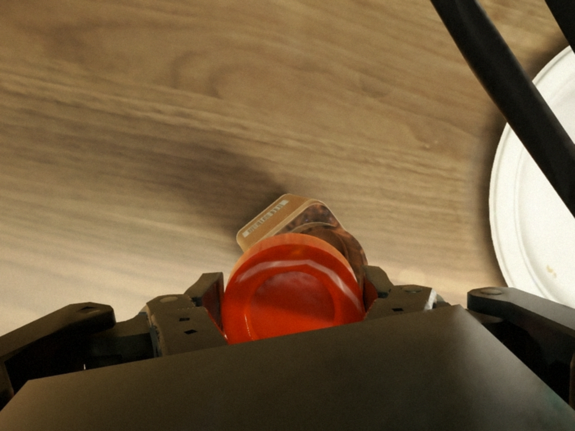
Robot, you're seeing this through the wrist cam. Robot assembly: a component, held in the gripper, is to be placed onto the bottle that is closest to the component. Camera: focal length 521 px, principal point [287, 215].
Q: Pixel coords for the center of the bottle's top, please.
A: [323, 271]

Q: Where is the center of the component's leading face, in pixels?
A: [292, 298]

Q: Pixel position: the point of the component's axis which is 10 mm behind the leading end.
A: [292, 308]

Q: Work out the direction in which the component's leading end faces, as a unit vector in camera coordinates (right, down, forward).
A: [0.00, -0.15, 0.99]

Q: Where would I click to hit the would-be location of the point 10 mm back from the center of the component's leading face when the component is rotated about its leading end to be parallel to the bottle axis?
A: [297, 305]

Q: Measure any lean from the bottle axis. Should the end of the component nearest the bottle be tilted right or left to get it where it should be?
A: left

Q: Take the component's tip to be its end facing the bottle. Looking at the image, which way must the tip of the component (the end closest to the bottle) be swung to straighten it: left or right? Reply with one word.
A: left

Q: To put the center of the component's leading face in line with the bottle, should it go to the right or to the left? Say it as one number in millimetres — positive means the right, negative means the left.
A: 18.7

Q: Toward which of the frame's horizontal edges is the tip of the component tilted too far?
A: Toward the top edge

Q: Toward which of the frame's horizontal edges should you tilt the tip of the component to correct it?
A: Toward the bottom edge

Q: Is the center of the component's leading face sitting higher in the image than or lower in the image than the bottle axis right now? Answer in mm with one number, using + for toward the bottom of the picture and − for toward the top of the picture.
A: 2.3

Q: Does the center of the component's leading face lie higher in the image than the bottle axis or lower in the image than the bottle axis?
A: Lower
